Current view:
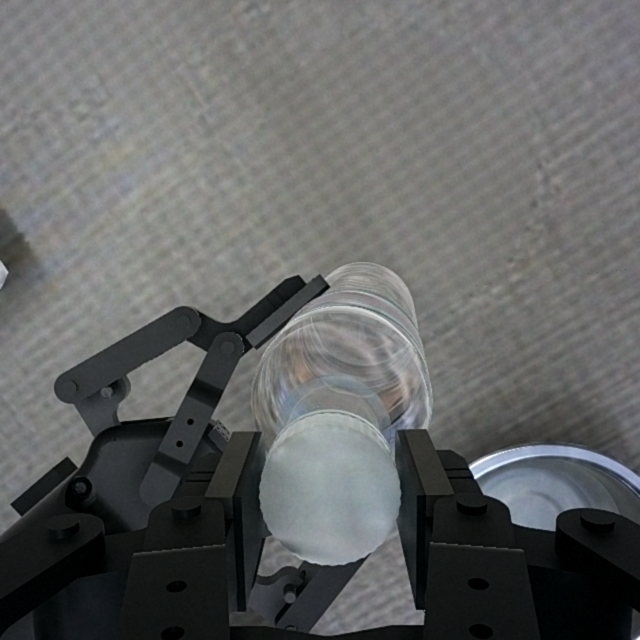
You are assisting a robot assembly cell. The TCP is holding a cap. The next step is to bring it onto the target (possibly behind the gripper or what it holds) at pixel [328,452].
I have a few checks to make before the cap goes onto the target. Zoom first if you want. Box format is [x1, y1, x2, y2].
[210, 310, 420, 520]
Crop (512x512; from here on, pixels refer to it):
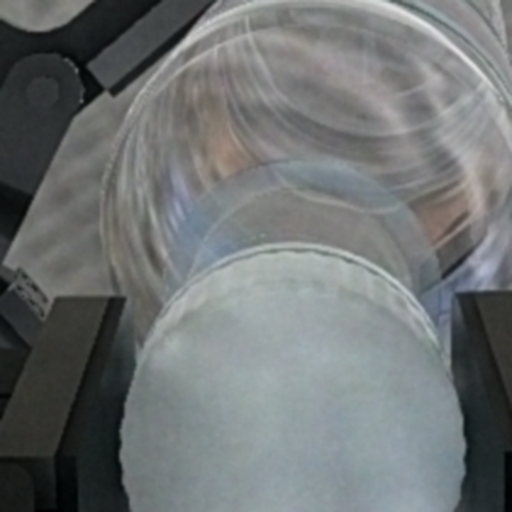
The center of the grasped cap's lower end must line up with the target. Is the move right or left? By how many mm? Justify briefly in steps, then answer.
Leading end at (293, 403), target at (288, 347)
Gap along the axis ≈ 14.2 mm
Pushed straight on, it lands at (304, 348)
Its miss has a component of 15.9 px right
Scale that way ≈ 9.71 px/mm
Offset = 15.9 / 9.71 = 1.6 mm
Final answer: left, 1.6 mm
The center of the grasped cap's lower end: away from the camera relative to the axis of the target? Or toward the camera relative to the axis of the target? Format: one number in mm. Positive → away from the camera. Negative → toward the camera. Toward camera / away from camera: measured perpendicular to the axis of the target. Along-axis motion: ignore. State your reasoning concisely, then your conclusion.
Leading end at (293, 403), target at (288, 347)
Gap along the axis ≈ 14.2 mm
Pushed straight on, it lands at (304, 348)
Its miss has a component of 3.2 px toward the camera
Scale that way ≈ 9.14 px/mm
Offset = 3.2 / 9.14 = 0.4 mm
Final answer: -0.4
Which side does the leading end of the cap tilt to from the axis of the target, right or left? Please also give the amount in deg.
left, 2°
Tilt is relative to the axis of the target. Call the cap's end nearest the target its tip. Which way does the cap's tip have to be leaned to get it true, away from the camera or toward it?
Toward
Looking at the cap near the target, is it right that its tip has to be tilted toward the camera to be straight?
Yes
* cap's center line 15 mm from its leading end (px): (289, 450)
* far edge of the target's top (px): (264, 458)
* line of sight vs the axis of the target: 22°
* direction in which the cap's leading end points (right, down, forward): [0.03, -0.04, 1.00]
